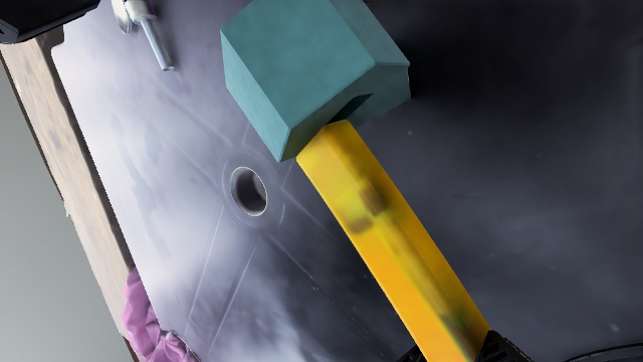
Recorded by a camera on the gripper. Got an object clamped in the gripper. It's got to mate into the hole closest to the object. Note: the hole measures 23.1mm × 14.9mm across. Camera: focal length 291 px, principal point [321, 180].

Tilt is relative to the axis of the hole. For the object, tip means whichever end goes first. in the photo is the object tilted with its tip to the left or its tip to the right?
right
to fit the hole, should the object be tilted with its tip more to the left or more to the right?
left
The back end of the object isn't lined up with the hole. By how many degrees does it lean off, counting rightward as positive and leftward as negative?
-2°
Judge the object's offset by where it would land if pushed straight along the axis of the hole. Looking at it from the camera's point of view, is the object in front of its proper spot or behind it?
front
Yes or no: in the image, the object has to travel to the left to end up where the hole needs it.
No
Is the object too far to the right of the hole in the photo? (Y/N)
N
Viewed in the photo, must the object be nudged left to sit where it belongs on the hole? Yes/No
No
